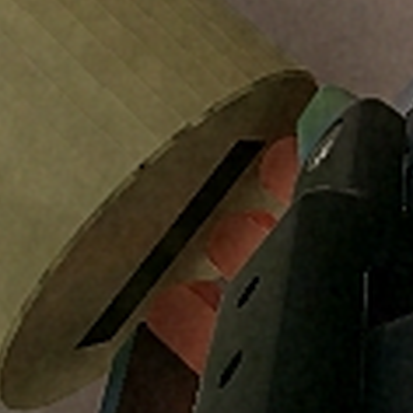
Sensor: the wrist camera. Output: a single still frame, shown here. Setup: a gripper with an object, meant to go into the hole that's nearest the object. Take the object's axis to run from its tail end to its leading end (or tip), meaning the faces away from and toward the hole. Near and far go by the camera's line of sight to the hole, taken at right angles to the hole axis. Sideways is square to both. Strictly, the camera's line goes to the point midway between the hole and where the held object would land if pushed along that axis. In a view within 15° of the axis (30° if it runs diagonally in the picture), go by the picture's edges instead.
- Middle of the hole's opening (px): (172, 244)
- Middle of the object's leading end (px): (222, 221)
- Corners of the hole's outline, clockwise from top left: (238, 140), (267, 141), (110, 340), (73, 350)
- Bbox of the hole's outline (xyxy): [73, 140, 267, 350]
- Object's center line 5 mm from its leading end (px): (250, 247)
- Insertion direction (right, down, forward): [-0.72, -0.60, 0.36]
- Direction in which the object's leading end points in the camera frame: [-0.72, -0.59, 0.36]
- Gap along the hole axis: 2.7 mm
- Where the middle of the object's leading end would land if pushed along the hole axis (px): (207, 206)

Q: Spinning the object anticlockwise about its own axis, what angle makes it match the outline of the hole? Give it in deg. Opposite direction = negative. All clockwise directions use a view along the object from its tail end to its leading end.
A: 1
